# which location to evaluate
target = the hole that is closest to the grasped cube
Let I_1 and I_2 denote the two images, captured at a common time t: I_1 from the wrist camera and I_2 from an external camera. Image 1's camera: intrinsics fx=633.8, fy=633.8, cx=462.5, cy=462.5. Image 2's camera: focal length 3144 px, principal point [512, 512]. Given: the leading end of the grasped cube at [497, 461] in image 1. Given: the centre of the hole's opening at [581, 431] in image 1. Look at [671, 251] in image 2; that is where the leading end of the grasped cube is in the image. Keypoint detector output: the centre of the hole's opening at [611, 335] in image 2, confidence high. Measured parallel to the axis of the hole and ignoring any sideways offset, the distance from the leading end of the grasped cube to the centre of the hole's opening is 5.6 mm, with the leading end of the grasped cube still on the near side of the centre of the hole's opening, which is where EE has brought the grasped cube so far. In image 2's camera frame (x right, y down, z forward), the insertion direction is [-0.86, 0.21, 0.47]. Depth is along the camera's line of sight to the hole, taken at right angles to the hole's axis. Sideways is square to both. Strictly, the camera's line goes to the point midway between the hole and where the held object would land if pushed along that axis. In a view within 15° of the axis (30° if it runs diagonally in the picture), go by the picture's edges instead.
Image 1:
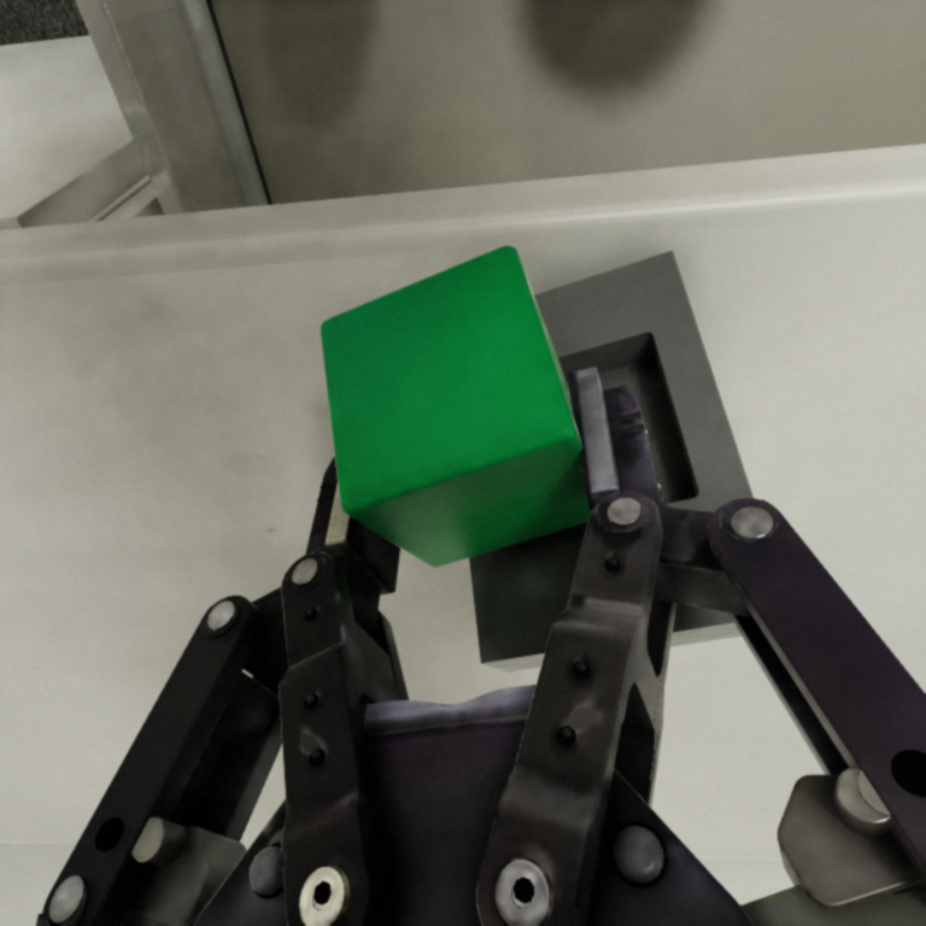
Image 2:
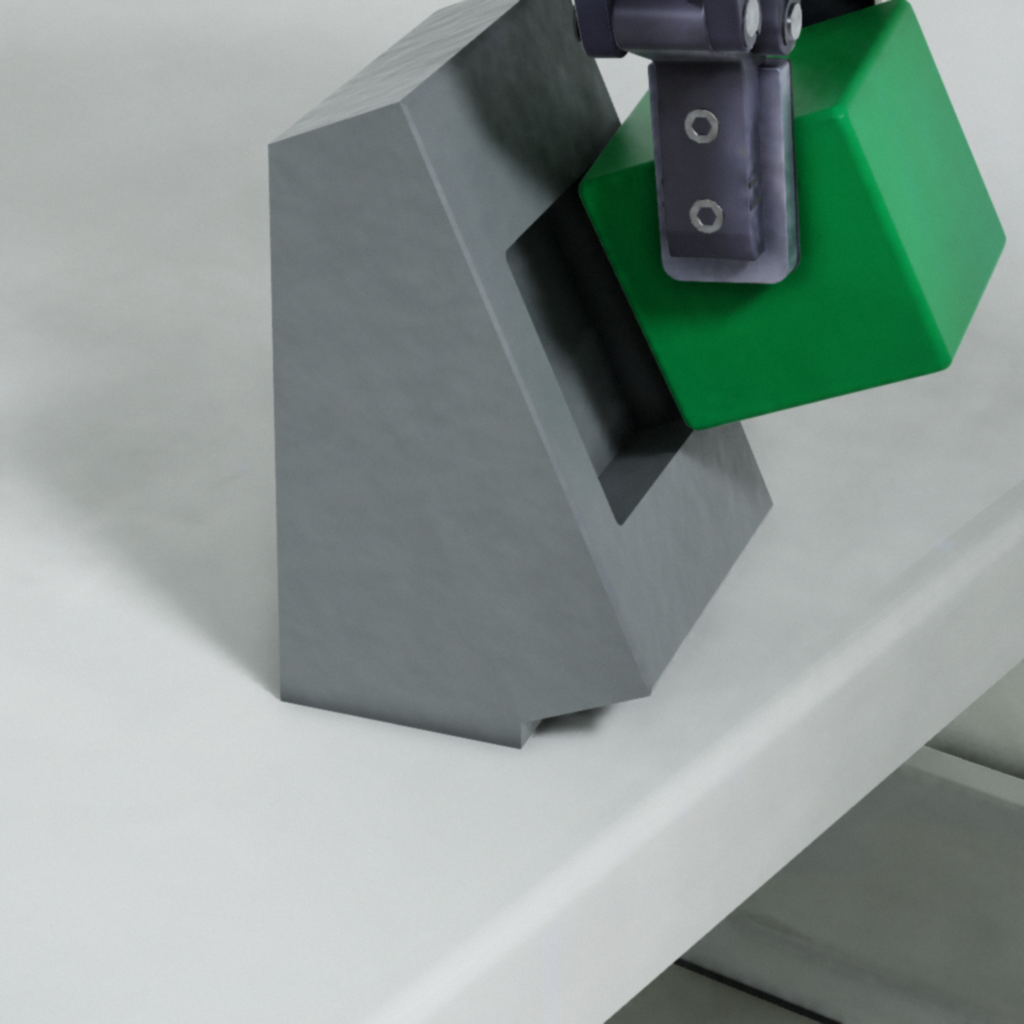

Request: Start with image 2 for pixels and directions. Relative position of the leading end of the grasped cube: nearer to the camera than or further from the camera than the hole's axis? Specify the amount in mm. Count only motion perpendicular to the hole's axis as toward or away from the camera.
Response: 21 mm further
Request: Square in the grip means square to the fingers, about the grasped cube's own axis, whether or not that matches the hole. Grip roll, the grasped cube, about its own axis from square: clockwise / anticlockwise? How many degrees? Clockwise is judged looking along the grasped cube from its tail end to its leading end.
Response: 7° anticlockwise
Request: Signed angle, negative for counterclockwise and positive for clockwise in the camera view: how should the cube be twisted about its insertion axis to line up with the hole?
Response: 5°
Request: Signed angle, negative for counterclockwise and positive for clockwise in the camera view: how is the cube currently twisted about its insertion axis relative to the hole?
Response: -5°
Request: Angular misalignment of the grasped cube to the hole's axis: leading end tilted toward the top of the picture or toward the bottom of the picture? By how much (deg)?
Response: 0°
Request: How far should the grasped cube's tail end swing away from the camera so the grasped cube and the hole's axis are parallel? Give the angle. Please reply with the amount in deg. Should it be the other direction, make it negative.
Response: 1
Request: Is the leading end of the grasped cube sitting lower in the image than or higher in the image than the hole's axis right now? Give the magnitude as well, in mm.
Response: 11 mm higher
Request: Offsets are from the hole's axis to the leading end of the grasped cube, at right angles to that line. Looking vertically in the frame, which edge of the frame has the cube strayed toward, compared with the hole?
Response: The top edge
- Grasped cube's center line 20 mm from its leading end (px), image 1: [474, 430]
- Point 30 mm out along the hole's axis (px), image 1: [557, 378]
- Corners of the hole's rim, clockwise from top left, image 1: [484, 379], [652, 330], [700, 496], [507, 538]
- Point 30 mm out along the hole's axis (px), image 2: [769, 292]
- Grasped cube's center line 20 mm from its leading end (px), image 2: [772, 222]
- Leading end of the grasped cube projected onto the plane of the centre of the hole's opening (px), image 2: [643, 259]
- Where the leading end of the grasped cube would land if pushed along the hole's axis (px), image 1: [503, 468]
